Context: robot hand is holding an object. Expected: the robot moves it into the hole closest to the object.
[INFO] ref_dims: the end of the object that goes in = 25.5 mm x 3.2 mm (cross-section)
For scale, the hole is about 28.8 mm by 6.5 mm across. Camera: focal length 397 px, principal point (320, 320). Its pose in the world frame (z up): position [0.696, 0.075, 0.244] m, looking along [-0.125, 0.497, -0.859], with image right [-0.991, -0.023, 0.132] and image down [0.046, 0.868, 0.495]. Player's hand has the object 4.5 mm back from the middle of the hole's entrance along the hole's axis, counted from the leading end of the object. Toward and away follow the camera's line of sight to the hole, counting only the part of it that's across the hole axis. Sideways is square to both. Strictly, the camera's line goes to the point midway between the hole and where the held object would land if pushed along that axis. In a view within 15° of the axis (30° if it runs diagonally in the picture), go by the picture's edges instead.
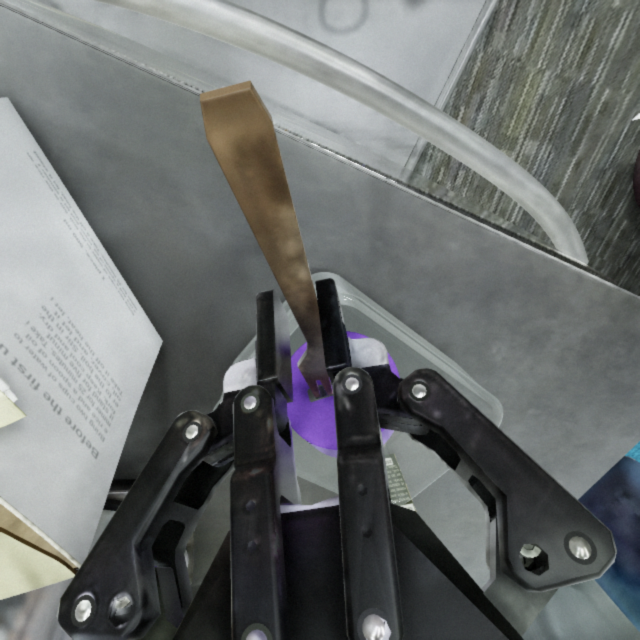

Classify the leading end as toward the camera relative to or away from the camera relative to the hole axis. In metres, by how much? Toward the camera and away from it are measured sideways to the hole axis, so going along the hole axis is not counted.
0.003 m toward
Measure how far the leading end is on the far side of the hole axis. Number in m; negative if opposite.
-0.003
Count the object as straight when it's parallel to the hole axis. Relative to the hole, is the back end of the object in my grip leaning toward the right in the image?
Yes
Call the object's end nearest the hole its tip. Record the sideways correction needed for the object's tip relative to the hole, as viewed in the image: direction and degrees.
Right, 2°
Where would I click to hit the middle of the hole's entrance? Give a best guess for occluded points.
(338, 386)
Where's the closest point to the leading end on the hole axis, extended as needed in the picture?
(337, 384)
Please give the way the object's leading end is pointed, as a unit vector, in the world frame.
[-0.25, 0.85, -0.46]
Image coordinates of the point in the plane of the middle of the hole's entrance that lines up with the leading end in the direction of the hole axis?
(337, 393)
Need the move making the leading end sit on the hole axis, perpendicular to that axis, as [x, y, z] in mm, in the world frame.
[-1.1, -2.4, -3.1]
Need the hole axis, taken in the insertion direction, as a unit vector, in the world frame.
[-0.26, 0.81, -0.53]
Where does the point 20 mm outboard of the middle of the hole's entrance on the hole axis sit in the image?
(333, 375)
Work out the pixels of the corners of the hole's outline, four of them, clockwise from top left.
(312, 388), (361, 373), (364, 383), (315, 399)
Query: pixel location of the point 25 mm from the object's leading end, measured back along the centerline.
(329, 373)
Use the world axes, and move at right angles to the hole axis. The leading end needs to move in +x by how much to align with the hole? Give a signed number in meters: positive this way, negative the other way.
-0.001
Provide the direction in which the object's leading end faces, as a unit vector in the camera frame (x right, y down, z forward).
[0.16, 0.50, 0.85]
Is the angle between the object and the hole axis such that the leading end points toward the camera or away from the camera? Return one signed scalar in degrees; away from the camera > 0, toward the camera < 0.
-4
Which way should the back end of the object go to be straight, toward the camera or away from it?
Toward the camera, by 4°.
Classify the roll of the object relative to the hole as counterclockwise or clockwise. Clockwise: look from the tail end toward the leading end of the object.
clockwise
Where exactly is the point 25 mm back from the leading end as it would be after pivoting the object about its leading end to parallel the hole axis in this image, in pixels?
(329, 377)
